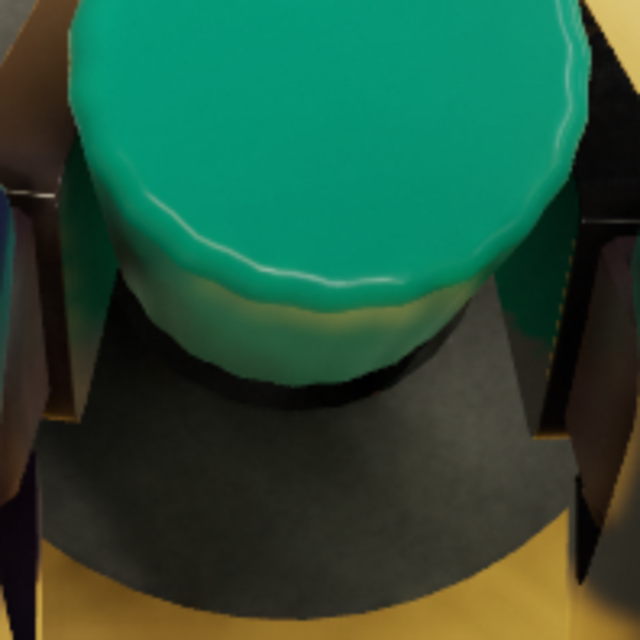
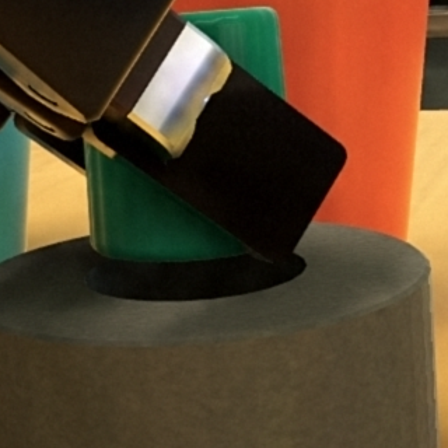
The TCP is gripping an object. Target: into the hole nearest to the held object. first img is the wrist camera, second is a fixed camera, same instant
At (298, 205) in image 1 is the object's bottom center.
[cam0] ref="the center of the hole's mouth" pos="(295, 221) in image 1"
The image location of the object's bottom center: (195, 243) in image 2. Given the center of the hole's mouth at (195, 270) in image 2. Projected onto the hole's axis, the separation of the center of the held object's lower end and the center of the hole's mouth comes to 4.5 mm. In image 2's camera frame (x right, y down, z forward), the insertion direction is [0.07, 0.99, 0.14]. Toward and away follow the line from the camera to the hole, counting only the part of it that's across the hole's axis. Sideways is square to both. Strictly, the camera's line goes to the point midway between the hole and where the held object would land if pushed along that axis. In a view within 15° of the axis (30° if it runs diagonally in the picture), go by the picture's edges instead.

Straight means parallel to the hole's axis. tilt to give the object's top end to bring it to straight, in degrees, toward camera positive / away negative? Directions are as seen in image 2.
+3°
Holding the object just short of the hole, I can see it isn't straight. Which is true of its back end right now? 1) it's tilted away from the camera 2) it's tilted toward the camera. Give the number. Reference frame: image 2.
1
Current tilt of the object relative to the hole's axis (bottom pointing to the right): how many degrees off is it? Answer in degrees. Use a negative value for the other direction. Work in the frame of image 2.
0
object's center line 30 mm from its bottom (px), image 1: (325, 88)
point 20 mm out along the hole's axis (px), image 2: (186, 152)
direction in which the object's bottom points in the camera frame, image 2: [0.08, 0.99, 0.08]
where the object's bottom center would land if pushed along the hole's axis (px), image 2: (197, 269)
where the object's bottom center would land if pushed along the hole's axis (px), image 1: (293, 216)
